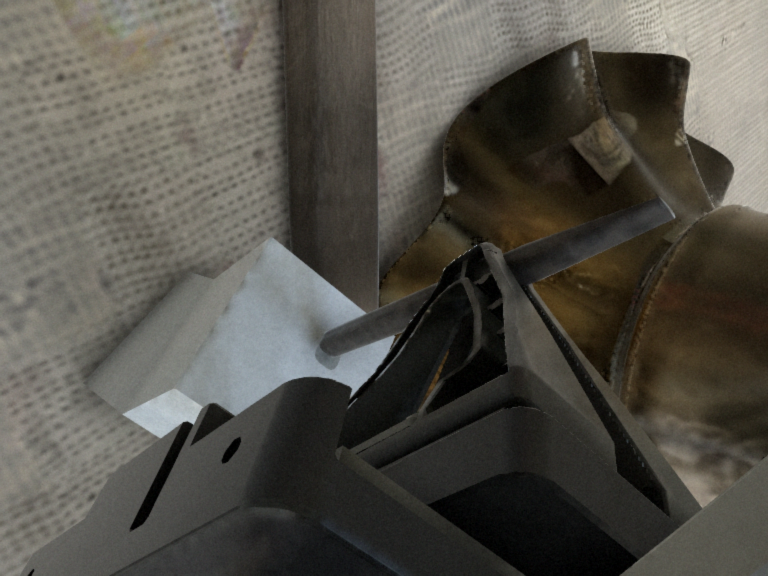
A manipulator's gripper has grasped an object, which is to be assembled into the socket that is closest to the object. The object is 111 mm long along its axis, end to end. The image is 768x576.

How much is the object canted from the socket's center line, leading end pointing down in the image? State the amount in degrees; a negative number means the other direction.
-1

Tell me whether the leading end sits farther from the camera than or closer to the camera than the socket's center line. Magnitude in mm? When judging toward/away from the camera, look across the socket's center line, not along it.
closer, 0.3 mm

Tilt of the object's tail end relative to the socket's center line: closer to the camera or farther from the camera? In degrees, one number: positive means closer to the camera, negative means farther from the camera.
0

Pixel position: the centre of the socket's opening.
[328, 354]

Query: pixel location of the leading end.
[329, 344]

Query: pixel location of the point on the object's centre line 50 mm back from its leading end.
[438, 300]

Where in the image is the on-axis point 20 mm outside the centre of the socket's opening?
[365, 338]

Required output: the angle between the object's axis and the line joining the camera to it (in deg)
35°

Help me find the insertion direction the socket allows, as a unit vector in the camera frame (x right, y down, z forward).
[-0.59, 0.29, 0.75]

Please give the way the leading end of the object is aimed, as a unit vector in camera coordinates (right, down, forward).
[-0.60, 0.28, 0.75]

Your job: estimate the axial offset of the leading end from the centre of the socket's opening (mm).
2.7 mm

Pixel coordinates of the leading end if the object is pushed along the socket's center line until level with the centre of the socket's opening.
[324, 346]

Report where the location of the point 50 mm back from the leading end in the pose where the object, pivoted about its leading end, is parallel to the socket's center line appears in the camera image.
[436, 298]
